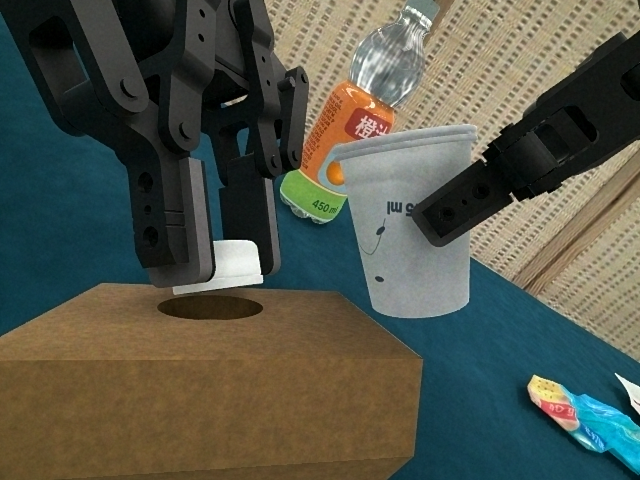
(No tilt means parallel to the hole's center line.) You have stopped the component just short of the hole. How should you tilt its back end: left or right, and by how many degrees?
Right, 10°
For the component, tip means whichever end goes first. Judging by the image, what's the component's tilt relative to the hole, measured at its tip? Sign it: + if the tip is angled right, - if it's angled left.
10°
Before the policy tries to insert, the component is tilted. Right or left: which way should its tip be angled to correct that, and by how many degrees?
Left, 10 degrees
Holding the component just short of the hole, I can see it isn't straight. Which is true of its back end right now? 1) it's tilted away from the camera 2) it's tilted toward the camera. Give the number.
1
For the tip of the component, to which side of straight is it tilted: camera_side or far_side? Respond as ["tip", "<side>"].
["tip", "camera_side"]
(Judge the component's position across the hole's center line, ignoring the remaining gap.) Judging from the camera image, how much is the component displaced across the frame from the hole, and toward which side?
2.4 mm toward the right
